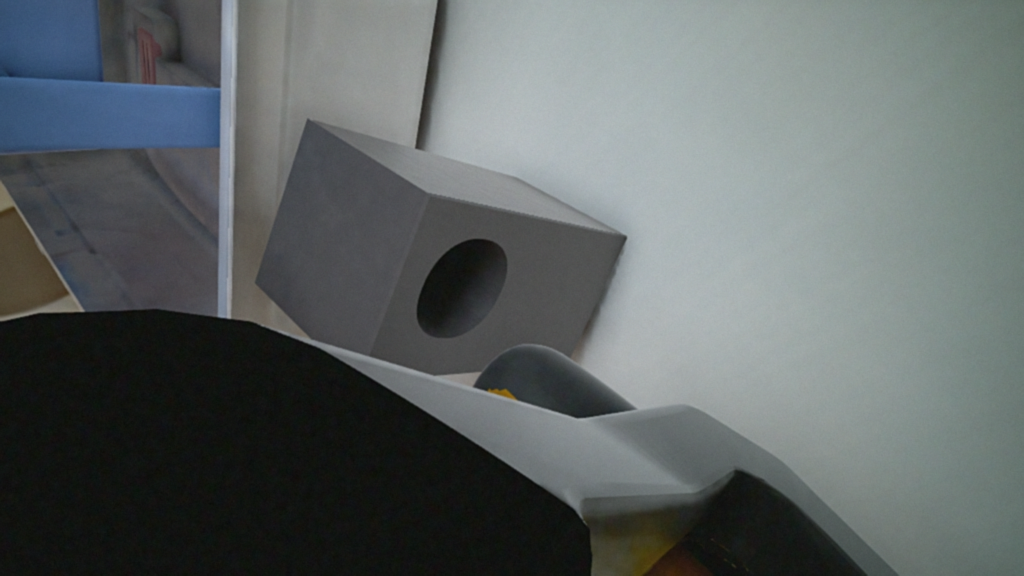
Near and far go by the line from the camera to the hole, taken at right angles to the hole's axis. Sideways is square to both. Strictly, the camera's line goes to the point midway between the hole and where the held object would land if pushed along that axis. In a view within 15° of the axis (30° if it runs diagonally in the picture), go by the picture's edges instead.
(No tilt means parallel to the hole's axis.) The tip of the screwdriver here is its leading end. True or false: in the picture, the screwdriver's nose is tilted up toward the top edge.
True
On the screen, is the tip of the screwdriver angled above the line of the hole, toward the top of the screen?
Yes
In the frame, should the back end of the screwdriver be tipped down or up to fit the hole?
up
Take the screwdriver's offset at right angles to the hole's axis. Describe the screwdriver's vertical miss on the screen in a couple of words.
Too far down
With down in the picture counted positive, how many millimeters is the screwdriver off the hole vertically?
7.1 mm
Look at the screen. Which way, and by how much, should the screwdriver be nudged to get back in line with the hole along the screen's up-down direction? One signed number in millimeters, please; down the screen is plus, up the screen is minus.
-7.1 mm
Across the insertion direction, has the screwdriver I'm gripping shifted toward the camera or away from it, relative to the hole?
It has shifted toward the camera.
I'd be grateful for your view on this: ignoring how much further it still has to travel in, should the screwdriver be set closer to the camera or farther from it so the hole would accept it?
farther
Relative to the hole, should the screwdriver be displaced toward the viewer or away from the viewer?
Away from the viewer
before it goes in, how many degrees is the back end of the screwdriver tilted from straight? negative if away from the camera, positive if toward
-7°
